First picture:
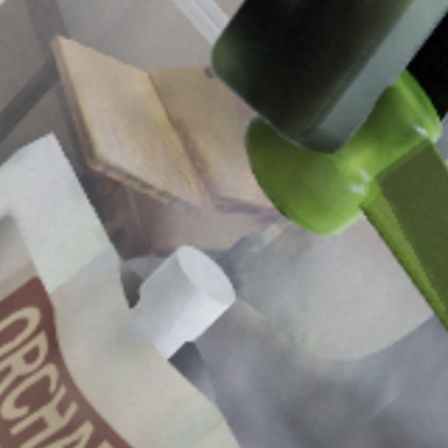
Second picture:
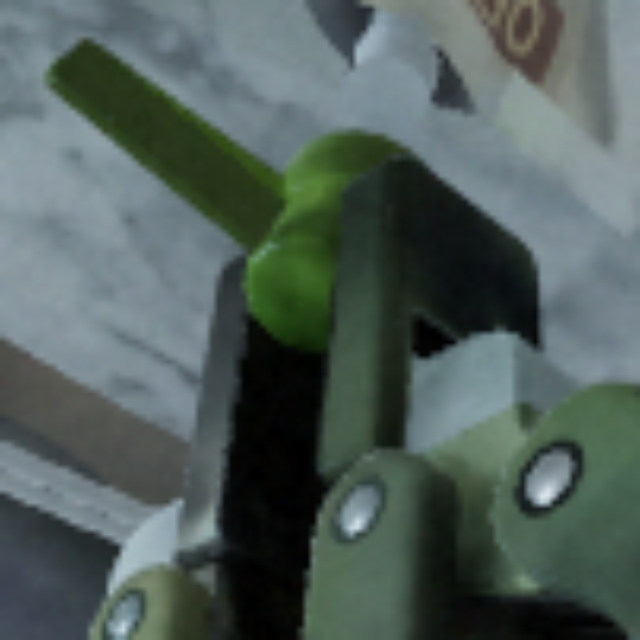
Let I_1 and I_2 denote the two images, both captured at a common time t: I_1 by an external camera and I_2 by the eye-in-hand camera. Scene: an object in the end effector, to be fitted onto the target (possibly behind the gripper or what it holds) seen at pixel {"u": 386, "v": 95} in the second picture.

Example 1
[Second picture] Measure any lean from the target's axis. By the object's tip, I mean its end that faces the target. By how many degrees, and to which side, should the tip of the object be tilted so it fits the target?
8° to the left
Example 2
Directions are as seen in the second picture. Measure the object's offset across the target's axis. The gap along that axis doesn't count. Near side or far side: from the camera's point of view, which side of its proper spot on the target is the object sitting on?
Far side
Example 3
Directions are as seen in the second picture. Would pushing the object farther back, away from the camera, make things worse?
Yes
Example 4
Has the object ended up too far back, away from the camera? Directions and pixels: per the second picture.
Yes
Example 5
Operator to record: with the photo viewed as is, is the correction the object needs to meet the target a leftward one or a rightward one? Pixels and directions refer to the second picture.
Leftward
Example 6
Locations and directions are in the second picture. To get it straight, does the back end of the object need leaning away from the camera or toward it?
Away from the camera
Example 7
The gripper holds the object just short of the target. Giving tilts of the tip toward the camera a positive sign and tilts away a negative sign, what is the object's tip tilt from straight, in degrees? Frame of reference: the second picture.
-4°
